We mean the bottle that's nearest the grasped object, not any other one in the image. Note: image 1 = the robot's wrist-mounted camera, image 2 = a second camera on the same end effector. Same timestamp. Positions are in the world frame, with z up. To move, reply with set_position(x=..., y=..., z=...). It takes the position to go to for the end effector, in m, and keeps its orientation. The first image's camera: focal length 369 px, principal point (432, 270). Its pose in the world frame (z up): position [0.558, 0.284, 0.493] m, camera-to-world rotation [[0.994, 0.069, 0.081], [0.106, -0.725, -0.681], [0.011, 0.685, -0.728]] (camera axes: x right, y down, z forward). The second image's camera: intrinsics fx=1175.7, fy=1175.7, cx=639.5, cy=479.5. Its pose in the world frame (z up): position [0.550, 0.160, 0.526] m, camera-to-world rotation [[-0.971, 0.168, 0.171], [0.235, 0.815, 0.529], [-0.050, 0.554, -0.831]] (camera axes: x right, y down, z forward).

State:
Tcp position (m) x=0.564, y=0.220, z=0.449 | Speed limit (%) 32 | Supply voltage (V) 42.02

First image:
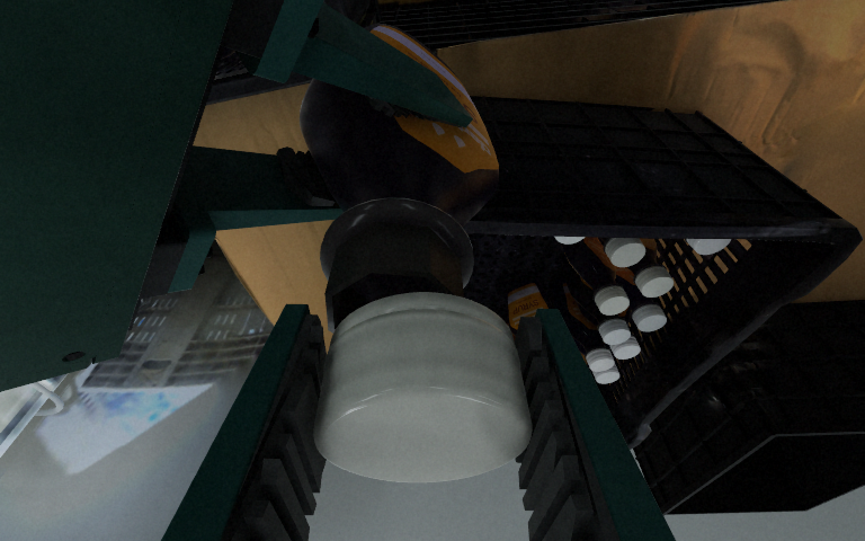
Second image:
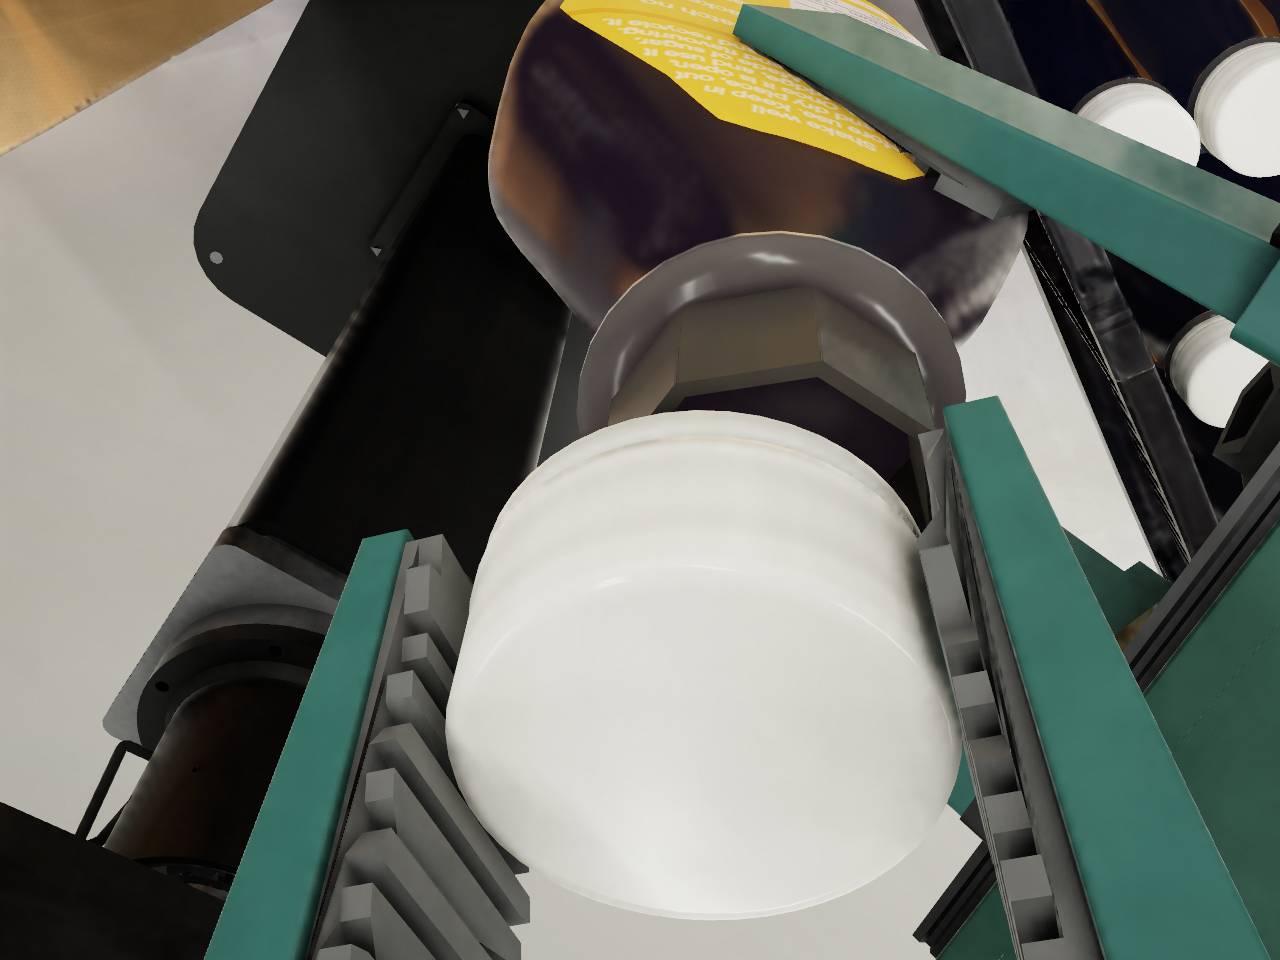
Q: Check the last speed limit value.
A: 32%

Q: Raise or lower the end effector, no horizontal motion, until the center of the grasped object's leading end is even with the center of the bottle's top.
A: set_position(x=0.564, y=0.220, z=0.440)

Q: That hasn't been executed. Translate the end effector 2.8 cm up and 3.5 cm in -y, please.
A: set_position(x=0.564, y=0.185, z=0.477)
